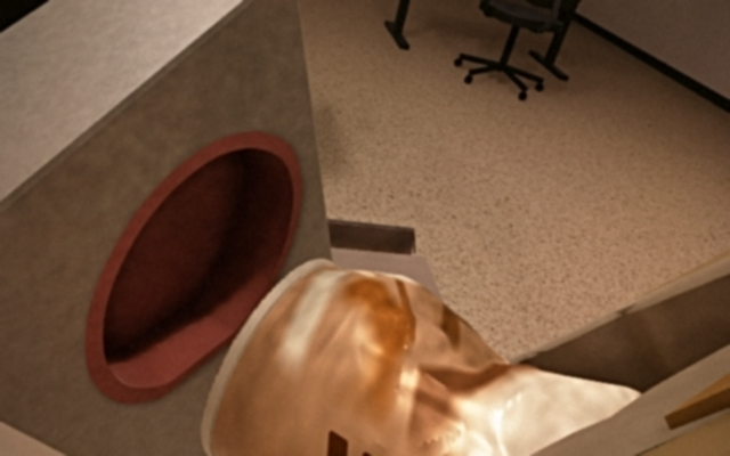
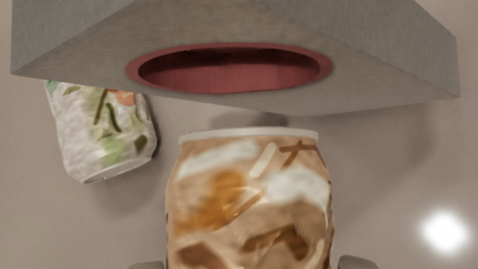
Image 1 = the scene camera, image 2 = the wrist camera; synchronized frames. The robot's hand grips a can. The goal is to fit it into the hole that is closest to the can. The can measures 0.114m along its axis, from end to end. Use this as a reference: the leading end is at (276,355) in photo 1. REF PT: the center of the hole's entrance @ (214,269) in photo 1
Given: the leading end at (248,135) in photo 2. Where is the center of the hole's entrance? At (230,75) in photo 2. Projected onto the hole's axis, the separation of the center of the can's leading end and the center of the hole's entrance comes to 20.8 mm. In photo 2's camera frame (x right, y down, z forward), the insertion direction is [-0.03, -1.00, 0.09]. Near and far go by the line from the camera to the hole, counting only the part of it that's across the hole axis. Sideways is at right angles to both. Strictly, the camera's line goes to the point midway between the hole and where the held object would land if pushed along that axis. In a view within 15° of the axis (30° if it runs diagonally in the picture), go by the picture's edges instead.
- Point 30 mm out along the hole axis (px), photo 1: (313,328)
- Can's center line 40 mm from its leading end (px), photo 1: (416,439)
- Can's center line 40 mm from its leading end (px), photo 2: (251,238)
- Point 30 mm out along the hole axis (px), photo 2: (232,157)
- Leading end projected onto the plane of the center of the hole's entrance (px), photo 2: (246,84)
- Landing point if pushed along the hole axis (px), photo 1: (213,316)
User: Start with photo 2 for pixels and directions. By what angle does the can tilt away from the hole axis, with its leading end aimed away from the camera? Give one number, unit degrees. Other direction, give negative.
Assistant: 1
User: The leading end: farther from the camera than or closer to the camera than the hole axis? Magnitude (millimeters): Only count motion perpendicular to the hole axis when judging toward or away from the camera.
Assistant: Farther, 15.6 mm
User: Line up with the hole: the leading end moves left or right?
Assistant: Left
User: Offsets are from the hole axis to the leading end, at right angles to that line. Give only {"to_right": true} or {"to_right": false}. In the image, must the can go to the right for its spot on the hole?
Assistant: {"to_right": false}
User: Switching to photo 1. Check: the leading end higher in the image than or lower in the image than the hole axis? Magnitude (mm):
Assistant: Lower, 10.0 mm
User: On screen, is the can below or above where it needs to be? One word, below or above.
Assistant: below
